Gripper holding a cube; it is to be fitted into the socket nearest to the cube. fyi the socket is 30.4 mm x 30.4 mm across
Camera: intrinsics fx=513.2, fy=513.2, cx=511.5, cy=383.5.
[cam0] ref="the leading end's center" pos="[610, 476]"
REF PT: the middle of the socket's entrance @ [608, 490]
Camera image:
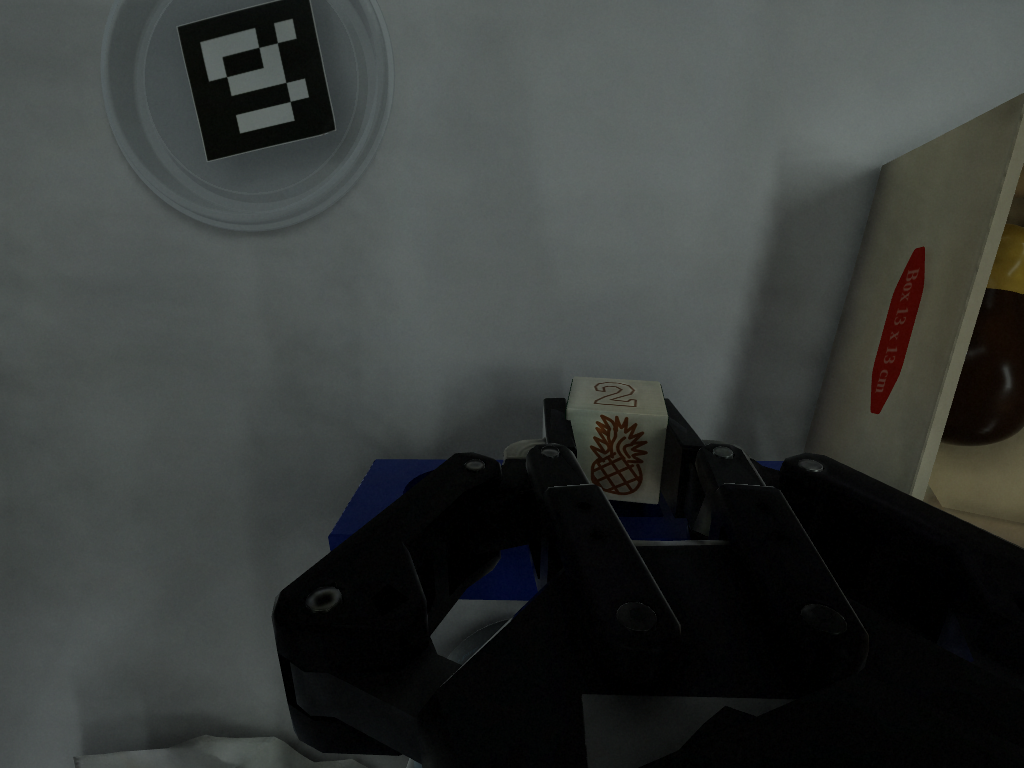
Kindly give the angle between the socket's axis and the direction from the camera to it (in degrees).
58

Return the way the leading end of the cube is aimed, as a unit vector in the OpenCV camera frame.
[0.00, 0.94, 0.35]

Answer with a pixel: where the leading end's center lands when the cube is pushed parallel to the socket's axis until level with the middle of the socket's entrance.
[609, 494]

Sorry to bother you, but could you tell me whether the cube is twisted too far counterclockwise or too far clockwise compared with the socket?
Clockwise

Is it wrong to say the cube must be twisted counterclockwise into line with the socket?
No

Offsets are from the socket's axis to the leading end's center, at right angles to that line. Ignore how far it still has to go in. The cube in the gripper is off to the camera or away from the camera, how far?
To the camera, 2.5 mm.

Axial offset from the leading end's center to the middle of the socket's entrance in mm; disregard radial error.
7.1 mm

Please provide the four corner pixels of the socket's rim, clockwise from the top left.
[562, 468], [645, 468], [664, 517], [566, 516]

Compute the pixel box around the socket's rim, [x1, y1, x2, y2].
[562, 468, 664, 517]

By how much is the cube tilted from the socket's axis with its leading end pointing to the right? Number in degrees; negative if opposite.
-1

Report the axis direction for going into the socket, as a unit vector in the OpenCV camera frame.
[0.02, 0.94, 0.35]

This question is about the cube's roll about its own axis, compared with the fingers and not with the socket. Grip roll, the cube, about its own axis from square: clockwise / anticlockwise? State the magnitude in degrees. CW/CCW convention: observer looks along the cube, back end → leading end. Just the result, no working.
10° clockwise

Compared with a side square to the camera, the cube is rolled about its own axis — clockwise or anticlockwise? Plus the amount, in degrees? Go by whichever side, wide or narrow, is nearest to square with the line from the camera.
2° anticlockwise
